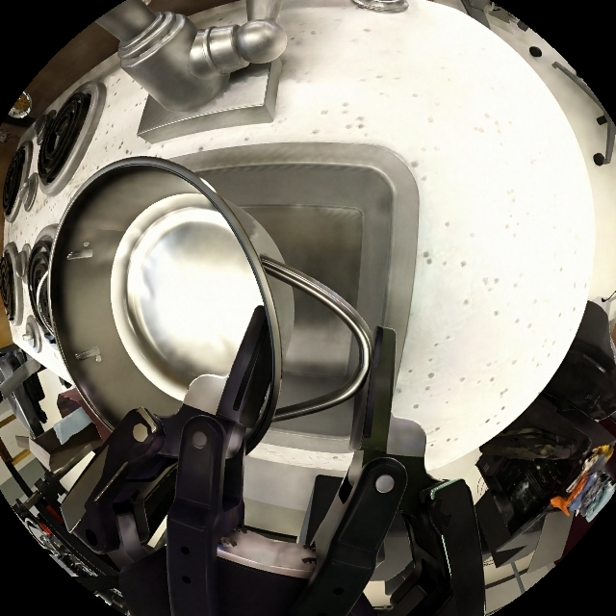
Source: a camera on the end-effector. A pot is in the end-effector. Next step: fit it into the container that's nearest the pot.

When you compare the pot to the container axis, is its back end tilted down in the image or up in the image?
down
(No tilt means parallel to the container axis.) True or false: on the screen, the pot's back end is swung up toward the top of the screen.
False
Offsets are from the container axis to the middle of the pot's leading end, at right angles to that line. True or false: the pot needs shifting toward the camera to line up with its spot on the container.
False
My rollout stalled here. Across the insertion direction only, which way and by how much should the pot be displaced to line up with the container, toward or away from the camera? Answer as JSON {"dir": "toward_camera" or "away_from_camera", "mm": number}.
{"dir": "away_from_camera", "mm": 9.0}
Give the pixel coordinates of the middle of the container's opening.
(187, 303)
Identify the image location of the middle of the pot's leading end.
(195, 303)
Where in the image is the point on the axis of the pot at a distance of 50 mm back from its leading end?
(134, 329)
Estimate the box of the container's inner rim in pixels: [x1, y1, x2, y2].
[90, 171, 395, 440]
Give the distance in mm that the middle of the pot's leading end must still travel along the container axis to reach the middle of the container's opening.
3.9 mm
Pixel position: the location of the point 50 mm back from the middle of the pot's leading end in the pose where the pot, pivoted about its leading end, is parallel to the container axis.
(133, 325)
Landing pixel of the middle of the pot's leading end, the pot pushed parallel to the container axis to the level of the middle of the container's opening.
(199, 301)
